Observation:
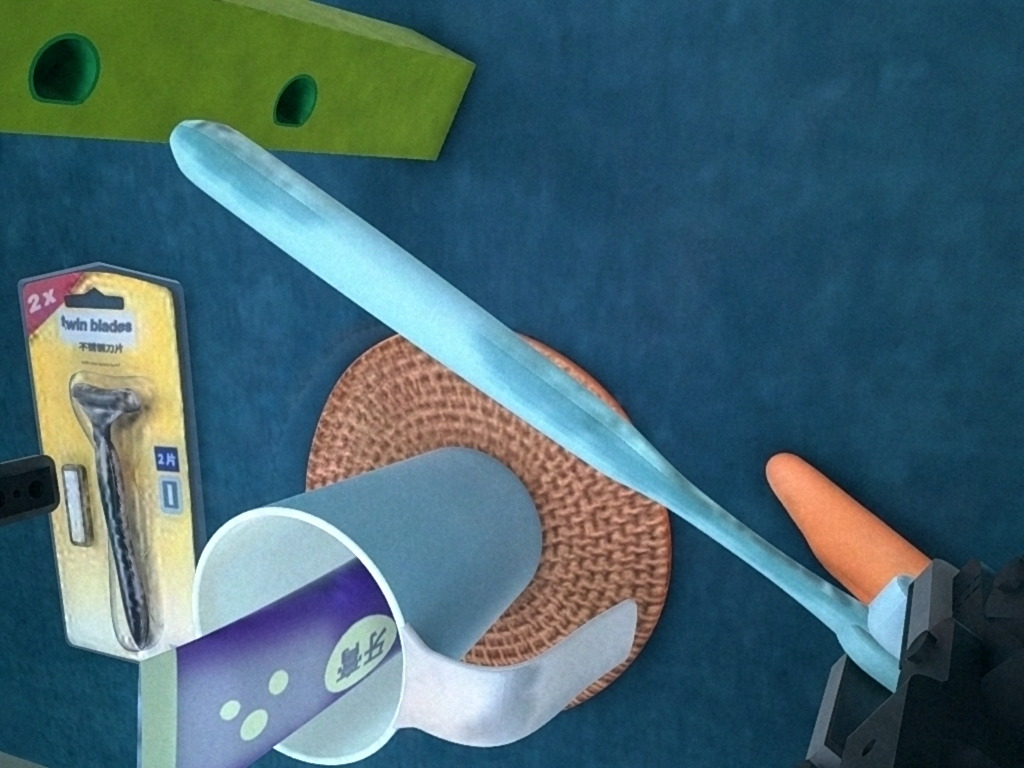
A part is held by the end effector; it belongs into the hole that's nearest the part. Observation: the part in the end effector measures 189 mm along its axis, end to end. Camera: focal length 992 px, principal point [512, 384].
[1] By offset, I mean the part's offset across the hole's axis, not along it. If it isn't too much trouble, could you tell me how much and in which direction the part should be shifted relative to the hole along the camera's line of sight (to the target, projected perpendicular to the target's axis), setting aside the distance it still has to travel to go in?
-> 4 mm toward the camera

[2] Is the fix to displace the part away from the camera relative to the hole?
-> No

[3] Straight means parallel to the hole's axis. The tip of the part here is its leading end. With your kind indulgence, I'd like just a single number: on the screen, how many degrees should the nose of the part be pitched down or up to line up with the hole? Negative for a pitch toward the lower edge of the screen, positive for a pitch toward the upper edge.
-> -3.1°

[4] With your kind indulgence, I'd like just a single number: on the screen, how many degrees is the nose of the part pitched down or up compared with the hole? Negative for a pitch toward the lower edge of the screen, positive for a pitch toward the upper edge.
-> +3.1°

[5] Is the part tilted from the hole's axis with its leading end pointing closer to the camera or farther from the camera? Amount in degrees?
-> closer, 9.8°

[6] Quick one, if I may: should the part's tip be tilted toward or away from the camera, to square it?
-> Away

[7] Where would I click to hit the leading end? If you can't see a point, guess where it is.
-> [181, 134]

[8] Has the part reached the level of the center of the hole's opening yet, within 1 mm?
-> no

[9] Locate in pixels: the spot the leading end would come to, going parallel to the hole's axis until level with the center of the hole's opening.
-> [84, 72]

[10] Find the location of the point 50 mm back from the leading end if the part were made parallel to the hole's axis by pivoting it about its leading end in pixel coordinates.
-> [364, 251]
